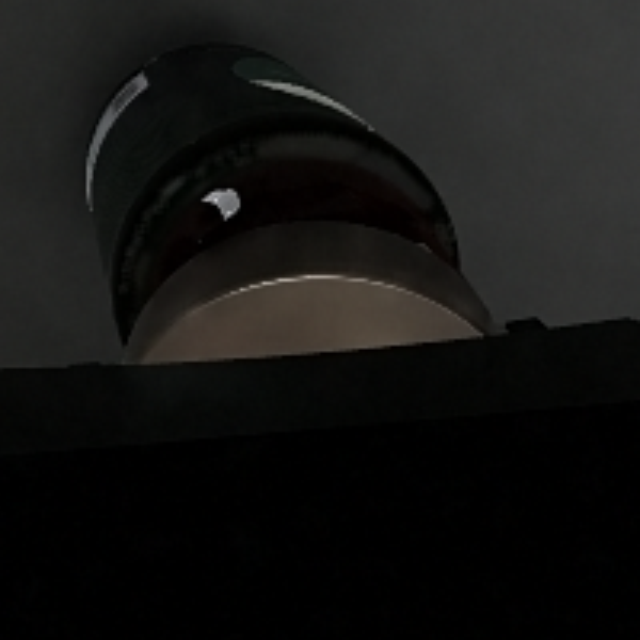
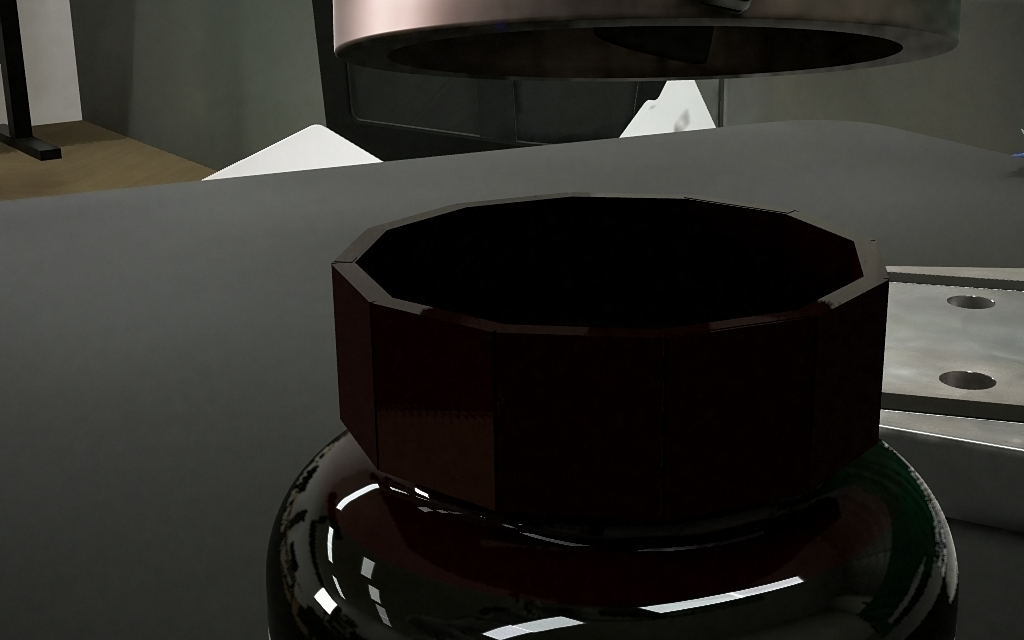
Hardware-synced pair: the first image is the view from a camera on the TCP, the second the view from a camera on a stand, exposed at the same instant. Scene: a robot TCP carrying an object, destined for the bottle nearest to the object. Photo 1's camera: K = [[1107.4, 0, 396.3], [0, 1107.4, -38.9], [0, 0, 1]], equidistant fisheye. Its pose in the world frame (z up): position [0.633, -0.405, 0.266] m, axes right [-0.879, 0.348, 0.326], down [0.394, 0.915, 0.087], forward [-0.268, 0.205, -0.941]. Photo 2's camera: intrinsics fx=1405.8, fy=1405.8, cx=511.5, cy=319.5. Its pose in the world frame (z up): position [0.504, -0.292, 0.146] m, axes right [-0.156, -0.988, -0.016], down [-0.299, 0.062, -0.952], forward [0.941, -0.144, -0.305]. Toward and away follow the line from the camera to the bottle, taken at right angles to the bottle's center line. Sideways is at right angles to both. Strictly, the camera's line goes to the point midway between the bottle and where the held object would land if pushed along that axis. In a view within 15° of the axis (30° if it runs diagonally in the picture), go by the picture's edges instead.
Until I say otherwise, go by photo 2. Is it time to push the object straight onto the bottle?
No. Swing the object's tail end 13° toward the viewer, pivoting on its leading end. Move the object 2.7 mm to the left and 7.2 mm toward the viewer. Then guide it straight on.
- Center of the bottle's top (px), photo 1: (335, 355)
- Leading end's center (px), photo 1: (315, 397)
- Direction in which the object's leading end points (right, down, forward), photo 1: [-0.11, -0.13, 0.99]
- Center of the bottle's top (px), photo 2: (608, 250)
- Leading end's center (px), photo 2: (640, 56)
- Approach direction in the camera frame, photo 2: [0.02, 0.95, 0.31]
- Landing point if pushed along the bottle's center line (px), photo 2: (638, 230)
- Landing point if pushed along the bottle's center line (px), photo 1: (288, 351)
